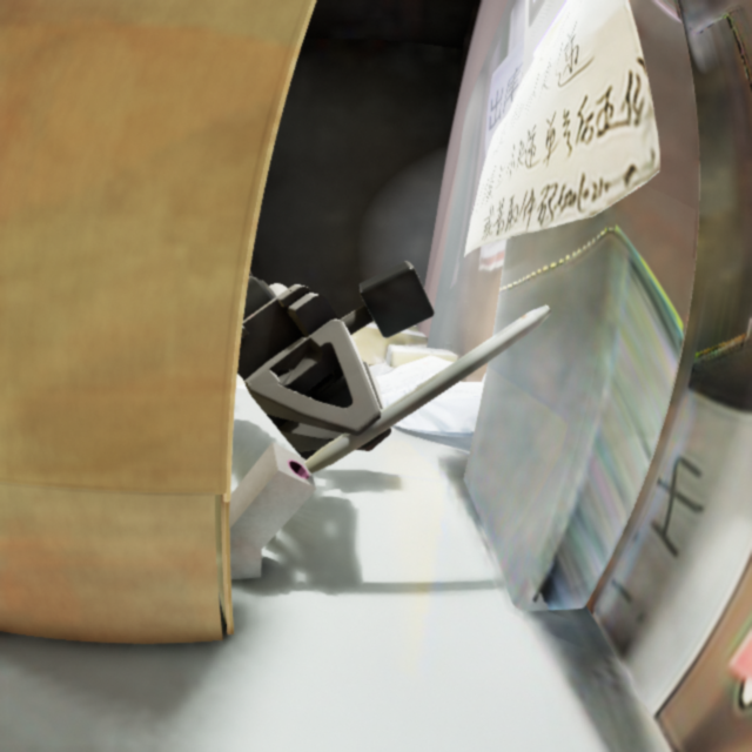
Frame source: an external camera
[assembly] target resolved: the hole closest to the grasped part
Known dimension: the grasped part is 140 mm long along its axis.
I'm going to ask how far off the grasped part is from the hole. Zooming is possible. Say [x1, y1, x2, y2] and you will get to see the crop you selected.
[260, 400, 380, 520]
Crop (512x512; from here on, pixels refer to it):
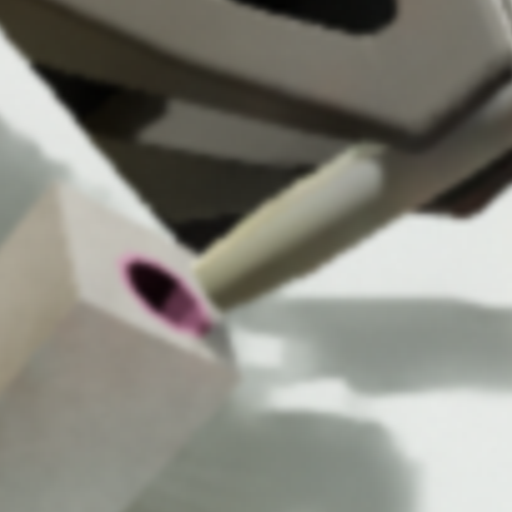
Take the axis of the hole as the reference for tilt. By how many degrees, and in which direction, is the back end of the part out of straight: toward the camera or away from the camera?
11°, away from the camera
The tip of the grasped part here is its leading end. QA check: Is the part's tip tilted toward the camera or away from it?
The tip is tilted 11° toward the camera.
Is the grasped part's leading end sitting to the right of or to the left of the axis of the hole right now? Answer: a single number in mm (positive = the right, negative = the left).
3.1
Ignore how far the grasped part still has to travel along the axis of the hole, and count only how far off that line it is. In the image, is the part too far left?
No
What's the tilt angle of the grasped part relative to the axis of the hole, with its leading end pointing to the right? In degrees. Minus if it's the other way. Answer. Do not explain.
-17
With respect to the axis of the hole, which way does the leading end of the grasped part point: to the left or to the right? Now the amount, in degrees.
17° left
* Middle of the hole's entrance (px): (165, 294)
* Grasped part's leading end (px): (208, 288)
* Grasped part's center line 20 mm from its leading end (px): (365, 190)
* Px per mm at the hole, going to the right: 9.3
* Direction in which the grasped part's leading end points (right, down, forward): [-0.84, 0.54, -0.08]
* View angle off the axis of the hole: 65°
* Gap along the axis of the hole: 4.1 mm
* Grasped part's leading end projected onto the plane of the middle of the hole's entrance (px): (185, 314)
